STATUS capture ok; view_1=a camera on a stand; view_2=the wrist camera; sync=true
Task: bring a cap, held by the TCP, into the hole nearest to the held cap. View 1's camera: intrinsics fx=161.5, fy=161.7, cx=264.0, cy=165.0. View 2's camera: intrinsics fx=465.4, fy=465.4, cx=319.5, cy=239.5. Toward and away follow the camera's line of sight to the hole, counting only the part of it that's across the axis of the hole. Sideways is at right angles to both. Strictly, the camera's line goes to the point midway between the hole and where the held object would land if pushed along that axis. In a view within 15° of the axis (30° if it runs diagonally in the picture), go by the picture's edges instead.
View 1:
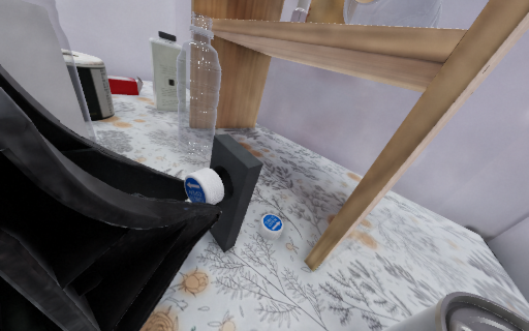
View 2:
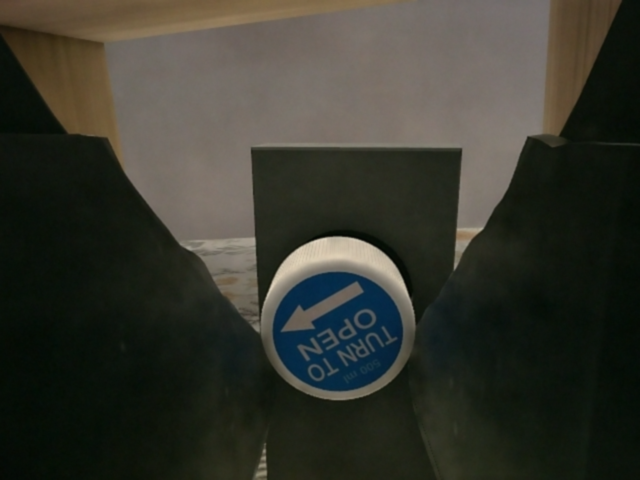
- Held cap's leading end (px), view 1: (211, 184)
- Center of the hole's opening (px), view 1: (222, 183)
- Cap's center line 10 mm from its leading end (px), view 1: (201, 189)
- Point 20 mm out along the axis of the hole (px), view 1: (200, 190)
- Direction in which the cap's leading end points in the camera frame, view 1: [0.56, -0.30, 0.77]
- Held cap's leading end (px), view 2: (337, 302)
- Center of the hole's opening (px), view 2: (346, 293)
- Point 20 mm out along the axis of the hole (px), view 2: (330, 329)
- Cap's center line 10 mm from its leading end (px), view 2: (337, 321)
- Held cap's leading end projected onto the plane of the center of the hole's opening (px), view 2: (345, 286)
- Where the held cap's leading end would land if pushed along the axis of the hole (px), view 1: (222, 181)
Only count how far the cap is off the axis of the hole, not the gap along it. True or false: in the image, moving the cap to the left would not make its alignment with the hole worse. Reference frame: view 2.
False
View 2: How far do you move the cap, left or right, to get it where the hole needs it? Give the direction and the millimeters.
0.9 mm right
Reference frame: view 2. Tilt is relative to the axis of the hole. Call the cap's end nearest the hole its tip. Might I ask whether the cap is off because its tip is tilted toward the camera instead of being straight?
No
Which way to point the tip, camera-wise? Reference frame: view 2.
Toward the camera.
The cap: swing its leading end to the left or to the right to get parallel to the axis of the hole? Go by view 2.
Right
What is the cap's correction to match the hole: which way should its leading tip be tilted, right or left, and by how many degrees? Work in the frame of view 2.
Right, 9 degrees
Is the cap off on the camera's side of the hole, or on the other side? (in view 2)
the camera's side
